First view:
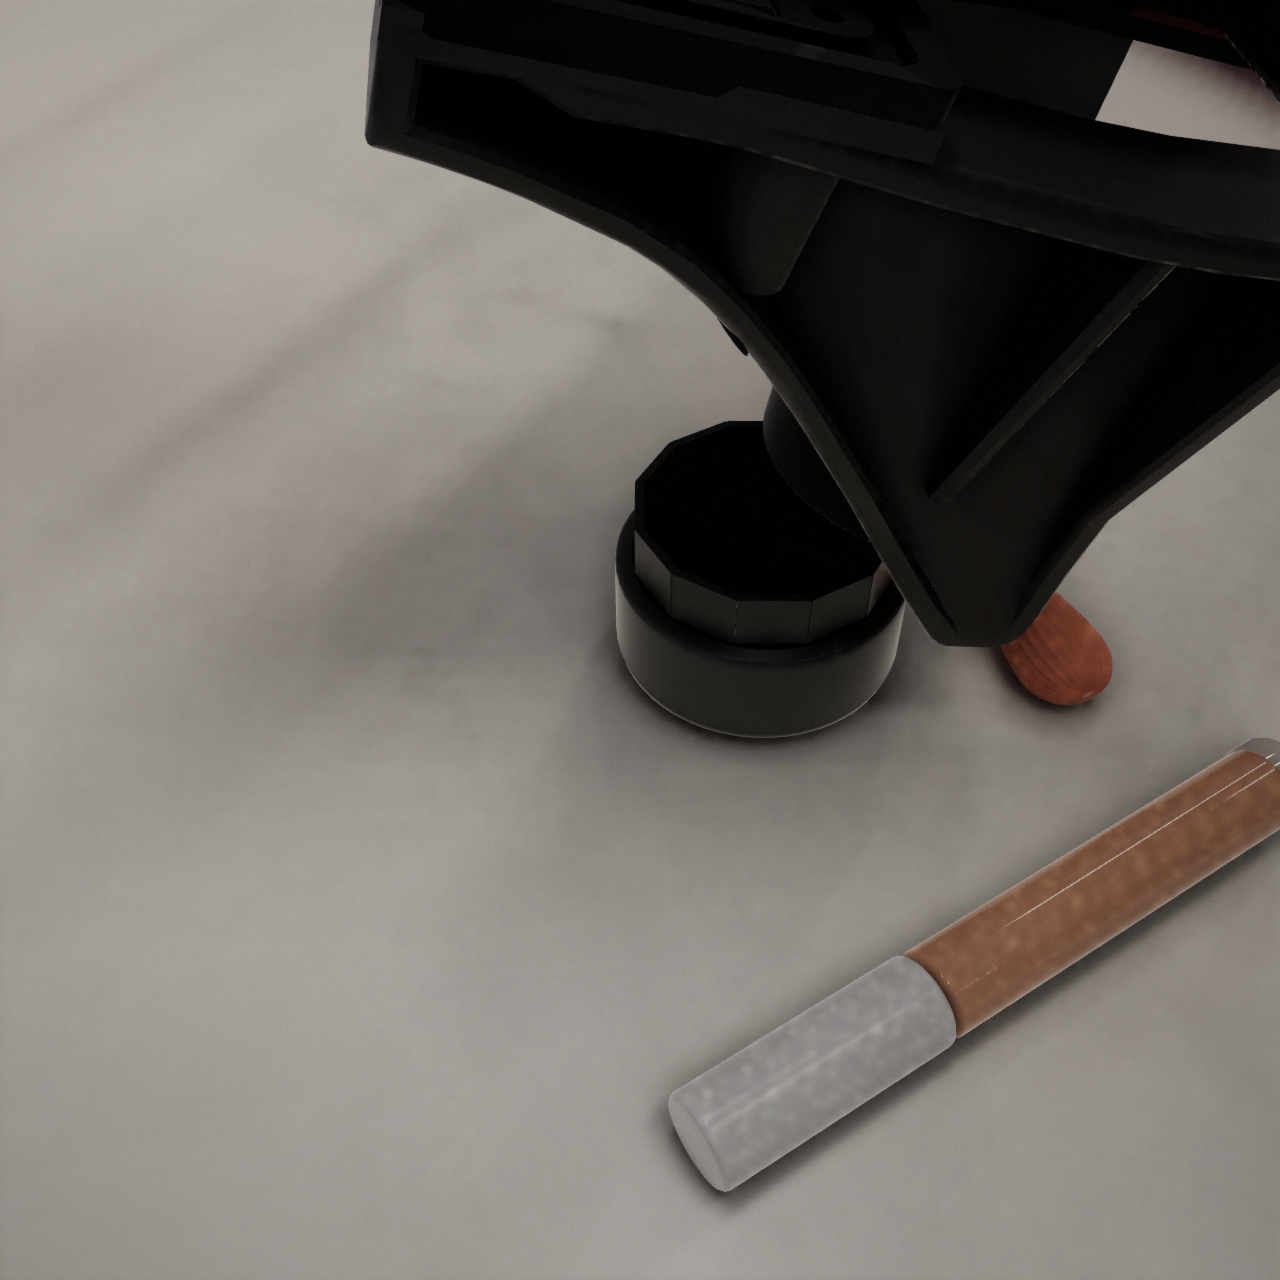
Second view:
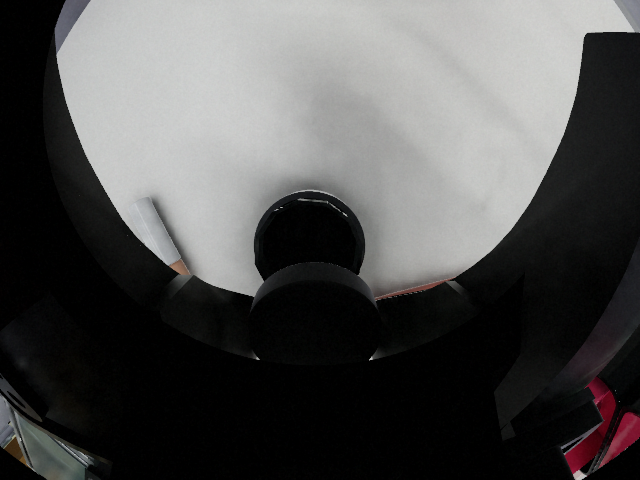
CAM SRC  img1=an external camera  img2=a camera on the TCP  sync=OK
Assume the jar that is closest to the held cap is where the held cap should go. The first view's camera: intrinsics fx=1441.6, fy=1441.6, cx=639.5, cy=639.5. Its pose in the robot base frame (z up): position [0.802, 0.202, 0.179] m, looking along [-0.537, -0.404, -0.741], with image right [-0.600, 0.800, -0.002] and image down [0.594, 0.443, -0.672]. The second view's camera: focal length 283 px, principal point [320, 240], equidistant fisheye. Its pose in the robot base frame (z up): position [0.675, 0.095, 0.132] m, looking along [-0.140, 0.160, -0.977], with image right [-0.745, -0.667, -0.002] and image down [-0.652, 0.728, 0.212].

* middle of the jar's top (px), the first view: [767, 505]
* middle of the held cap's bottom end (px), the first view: [914, 458]
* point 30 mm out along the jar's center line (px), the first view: [781, 343]
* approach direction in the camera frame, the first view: [0.00, 0.67, 0.74]
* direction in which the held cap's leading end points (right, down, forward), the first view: [-0.19, 0.69, 0.70]
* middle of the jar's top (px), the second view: [307, 255]
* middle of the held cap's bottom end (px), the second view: [314, 316]
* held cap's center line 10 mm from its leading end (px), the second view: [314, 333]
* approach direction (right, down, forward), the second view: [0.00, -0.21, 0.98]
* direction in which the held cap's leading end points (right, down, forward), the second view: [-0.02, -0.40, 0.92]
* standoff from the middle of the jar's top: 6 mm
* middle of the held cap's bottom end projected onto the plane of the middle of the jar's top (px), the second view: [314, 309]
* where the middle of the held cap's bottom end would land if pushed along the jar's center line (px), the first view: [908, 486]

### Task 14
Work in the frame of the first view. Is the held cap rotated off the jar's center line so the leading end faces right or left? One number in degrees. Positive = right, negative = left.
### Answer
-10

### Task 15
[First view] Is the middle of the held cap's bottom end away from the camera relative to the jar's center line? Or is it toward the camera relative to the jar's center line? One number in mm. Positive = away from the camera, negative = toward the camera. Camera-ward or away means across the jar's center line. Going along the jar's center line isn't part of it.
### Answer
8

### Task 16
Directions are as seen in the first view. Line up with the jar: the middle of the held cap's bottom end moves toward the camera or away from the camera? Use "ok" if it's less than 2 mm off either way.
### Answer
toward

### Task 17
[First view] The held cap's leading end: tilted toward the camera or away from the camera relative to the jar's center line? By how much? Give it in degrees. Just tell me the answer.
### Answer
toward, 4°

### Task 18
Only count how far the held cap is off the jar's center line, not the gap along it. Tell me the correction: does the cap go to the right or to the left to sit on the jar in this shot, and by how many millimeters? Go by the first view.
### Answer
To the left, 21 millimeters

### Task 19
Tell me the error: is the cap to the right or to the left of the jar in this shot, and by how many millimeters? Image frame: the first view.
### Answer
To the right, 21 millimeters

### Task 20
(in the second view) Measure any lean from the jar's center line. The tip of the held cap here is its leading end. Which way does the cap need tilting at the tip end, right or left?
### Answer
Right

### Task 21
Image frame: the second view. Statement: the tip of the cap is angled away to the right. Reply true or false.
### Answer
false
